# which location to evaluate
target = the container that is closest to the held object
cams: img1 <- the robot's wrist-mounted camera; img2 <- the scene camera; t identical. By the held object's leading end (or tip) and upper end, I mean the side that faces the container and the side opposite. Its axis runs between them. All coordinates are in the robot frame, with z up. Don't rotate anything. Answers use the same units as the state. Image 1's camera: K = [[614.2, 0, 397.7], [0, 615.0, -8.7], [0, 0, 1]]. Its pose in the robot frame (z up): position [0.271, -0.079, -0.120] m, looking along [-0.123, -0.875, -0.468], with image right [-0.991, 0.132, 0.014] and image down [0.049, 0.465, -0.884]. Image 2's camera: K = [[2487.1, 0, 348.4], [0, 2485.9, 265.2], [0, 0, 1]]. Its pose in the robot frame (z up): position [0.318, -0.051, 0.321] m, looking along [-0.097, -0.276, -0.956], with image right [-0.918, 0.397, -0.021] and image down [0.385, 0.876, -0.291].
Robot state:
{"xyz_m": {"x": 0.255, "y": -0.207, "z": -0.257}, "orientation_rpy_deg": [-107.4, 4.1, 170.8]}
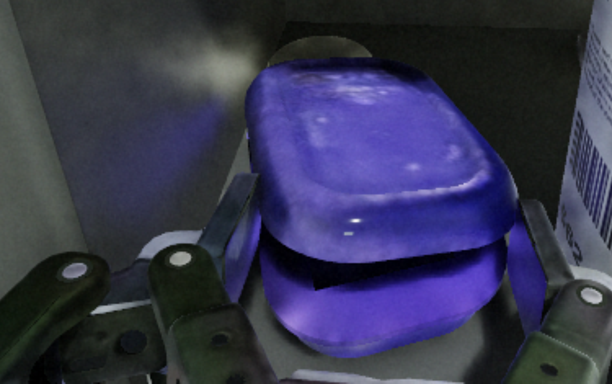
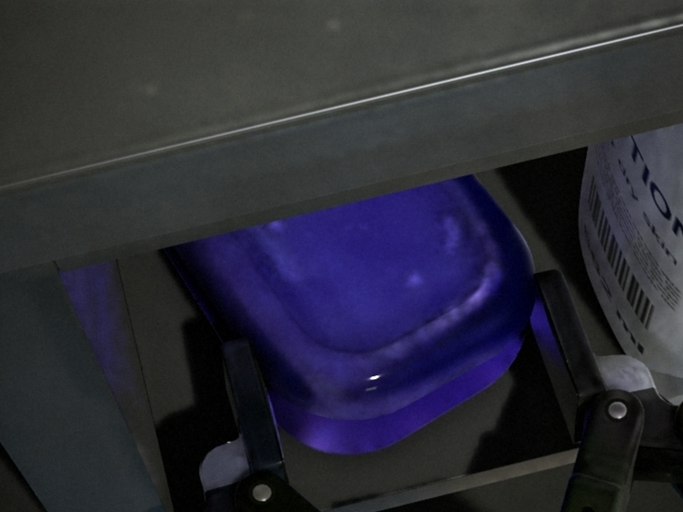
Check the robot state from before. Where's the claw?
{"x": 0.255, "y": -0.207, "z": -0.257}
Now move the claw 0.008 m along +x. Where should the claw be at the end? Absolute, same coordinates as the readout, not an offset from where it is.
{"x": 0.263, "y": -0.207, "z": -0.257}
